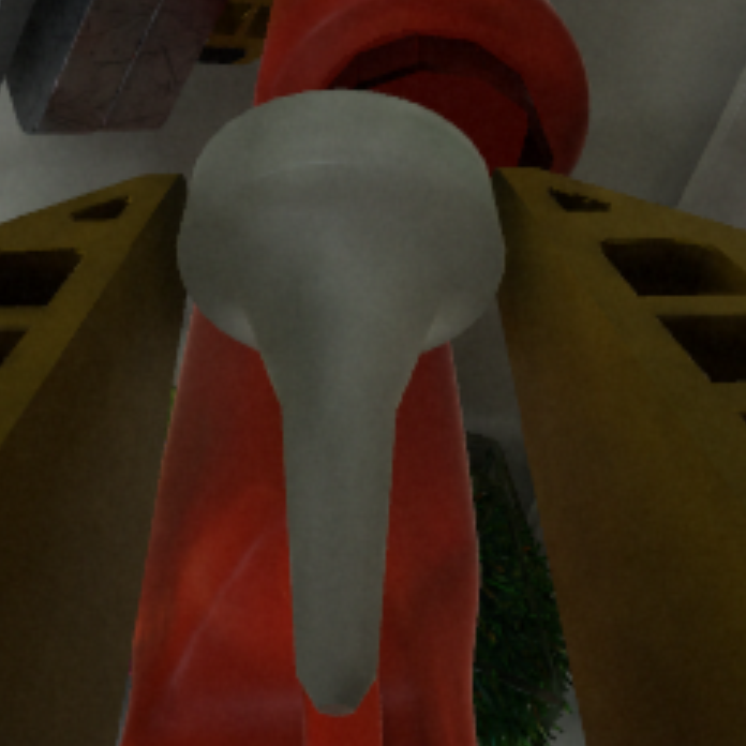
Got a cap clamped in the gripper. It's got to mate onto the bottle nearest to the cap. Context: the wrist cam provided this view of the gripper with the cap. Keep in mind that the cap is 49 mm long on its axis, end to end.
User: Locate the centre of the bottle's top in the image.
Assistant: (430, 170)

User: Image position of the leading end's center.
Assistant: (340, 195)

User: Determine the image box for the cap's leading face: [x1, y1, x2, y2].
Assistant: [193, 82, 489, 287]

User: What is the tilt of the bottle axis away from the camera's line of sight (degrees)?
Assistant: 38°

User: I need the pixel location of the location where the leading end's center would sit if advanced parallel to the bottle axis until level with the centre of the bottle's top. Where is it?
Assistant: (340, 170)

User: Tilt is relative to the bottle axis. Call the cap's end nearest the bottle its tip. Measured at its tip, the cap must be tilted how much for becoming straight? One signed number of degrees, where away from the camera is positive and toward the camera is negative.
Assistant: +11°

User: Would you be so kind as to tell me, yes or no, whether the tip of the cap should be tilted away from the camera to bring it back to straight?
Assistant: Yes

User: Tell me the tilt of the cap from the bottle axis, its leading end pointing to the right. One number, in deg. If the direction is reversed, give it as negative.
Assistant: 2

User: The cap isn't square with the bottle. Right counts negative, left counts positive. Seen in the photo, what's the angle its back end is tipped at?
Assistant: 2°

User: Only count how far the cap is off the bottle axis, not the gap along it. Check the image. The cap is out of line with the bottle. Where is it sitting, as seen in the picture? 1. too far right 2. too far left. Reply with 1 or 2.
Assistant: 2

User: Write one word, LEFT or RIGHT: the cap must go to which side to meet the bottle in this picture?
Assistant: RIGHT
